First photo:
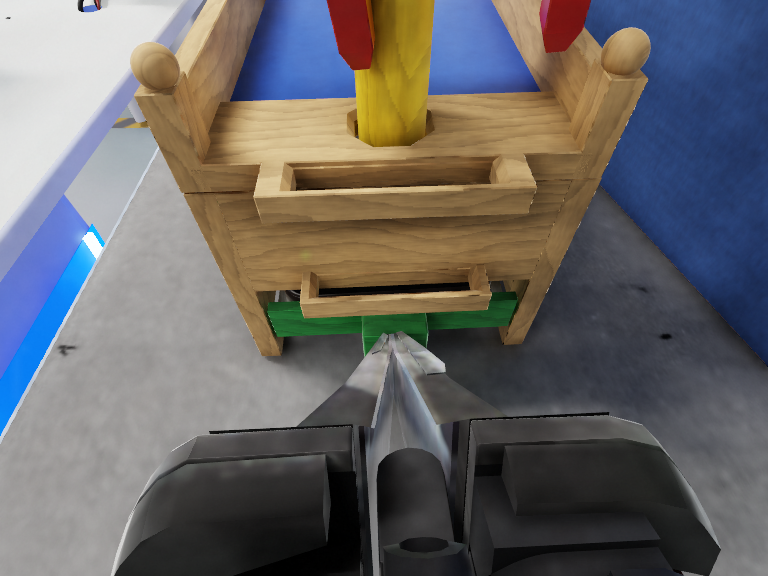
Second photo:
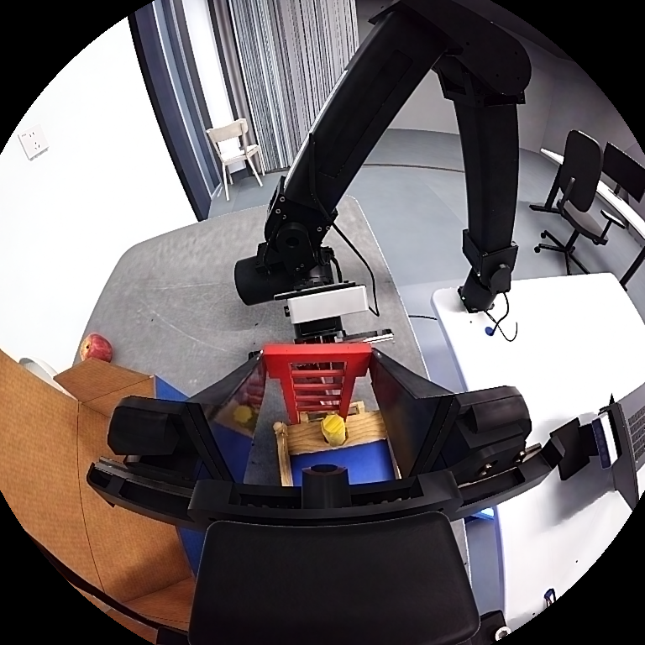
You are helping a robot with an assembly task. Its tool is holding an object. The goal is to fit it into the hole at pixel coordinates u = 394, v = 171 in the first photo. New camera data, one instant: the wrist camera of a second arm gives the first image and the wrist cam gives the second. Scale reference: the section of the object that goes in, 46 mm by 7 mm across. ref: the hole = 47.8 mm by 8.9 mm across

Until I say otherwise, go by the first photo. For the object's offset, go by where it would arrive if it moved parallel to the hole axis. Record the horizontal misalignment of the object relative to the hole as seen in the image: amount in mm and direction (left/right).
11 mm right

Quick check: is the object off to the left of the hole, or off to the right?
It's off to the right.

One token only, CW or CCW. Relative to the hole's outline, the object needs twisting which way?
CCW

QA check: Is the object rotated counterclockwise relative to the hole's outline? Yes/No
No

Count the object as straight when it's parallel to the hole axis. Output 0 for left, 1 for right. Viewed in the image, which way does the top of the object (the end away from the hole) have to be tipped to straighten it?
1

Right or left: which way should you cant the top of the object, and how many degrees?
Right, 6.0 degrees

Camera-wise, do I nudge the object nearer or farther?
nearer

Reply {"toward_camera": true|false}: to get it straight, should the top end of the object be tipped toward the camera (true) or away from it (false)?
{"toward_camera": false}

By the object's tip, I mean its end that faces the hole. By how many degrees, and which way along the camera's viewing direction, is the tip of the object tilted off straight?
10.5° away from the camera

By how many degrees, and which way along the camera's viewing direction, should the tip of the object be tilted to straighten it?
10.5° toward the camera
